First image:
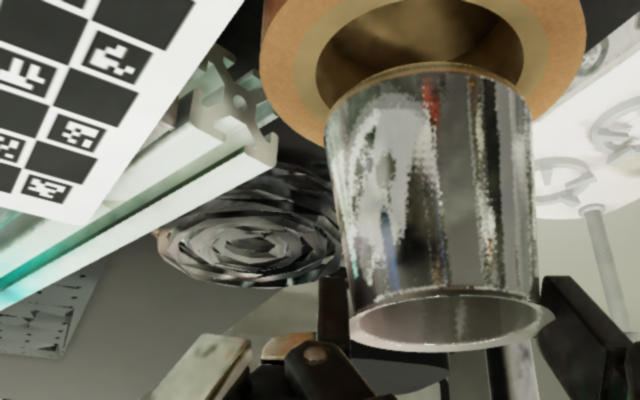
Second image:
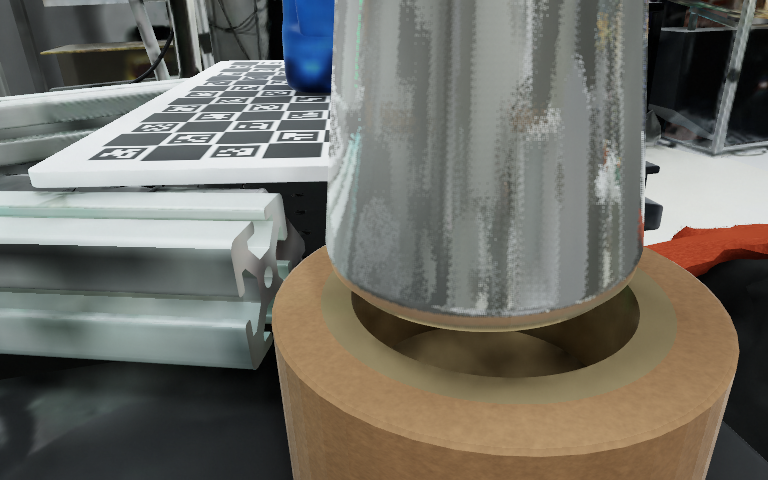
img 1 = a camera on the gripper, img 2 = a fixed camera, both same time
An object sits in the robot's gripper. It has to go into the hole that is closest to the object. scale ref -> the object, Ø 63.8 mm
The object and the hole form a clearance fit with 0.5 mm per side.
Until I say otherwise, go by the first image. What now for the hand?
Shift the object 1 mm left and 7 mm towards the camera. Then slide it straight in.
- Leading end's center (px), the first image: (423, 118)
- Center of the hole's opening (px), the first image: (417, 77)
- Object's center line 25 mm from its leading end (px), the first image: (429, 187)
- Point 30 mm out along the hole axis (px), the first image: (424, 155)
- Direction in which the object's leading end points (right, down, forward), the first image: [0.01, -0.89, 0.46]
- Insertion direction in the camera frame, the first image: [0.01, -0.87, 0.49]
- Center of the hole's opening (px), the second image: (488, 288)
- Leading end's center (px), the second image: (476, 258)
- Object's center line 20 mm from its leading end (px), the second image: (477, 169)
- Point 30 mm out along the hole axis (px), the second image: (495, 164)
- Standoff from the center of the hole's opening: 11 mm
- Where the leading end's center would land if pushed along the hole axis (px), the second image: (474, 302)
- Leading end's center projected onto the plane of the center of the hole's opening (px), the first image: (420, 91)
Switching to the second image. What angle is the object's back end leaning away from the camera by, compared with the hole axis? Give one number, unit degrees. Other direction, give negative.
-1.5
